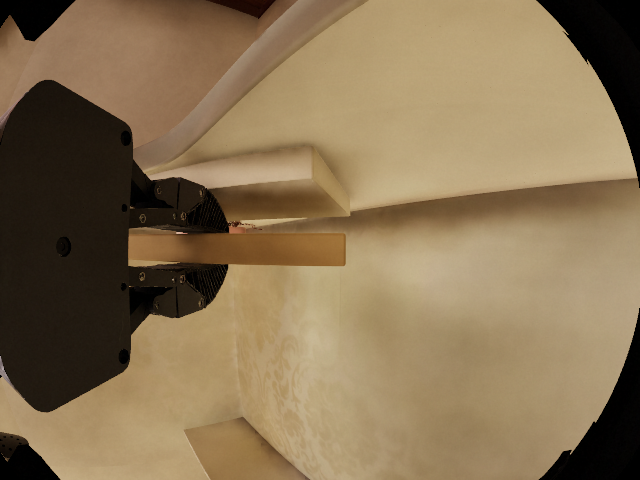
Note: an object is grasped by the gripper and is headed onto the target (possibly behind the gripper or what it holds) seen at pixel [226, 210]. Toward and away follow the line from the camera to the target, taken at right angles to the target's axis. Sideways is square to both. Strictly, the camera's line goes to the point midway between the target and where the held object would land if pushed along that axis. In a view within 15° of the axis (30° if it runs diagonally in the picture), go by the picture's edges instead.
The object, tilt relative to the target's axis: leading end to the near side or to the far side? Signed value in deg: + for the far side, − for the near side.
-1

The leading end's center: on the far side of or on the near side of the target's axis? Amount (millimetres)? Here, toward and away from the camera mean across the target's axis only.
Hard to tell from this view: somewhere between 25.0 mm to the near side and 0.0 mm. I'd look again from closer, or from another side.

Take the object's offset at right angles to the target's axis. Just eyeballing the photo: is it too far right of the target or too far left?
It's too far right.

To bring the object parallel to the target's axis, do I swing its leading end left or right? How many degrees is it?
0°

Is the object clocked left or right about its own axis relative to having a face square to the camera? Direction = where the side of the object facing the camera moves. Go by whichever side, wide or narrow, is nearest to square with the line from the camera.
Left

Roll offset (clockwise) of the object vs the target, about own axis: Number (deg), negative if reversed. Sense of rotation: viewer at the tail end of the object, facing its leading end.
9
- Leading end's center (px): (227, 238)
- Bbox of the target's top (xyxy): [100, 178, 350, 223]
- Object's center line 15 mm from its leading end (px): (227, 255)
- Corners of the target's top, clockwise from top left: (100, 208), (313, 178), (350, 216), (194, 223)
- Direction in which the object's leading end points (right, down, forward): [0.00, -1.00, 0.03]
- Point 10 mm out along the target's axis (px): (226, 220)
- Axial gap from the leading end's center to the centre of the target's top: 27.5 mm
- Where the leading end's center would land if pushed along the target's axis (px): (228, 207)
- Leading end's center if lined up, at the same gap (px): (225, 239)
